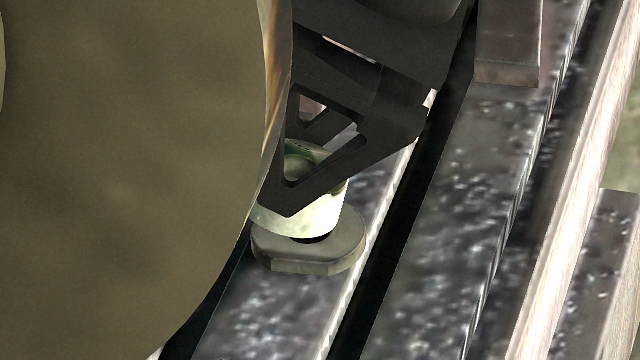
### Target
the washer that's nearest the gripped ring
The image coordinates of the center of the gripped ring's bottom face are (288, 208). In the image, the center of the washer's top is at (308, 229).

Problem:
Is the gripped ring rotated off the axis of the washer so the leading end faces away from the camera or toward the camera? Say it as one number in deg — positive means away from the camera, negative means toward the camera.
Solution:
-4
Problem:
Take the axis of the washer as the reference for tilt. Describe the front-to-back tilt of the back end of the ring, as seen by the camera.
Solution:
Leaning away from the camera
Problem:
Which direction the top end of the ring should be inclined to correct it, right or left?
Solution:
It should be inclined to the left.
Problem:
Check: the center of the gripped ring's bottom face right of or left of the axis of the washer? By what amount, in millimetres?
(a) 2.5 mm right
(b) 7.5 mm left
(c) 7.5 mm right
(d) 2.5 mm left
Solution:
b
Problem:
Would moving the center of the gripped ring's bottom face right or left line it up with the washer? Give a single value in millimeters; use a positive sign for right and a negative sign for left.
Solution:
7.5
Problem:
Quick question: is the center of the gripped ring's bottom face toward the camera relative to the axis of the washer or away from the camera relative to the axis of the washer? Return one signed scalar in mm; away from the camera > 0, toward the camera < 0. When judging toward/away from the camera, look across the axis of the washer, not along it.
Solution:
3.0
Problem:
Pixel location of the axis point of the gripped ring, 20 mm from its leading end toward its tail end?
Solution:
(299, 167)
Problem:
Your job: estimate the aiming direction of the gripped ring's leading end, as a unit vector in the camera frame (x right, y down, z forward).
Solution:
[-0.22, 0.82, 0.54]
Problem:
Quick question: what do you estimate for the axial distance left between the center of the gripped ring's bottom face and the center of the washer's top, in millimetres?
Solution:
8.5 mm
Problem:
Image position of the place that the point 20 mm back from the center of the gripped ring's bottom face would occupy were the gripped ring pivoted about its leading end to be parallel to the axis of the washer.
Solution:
(286, 168)
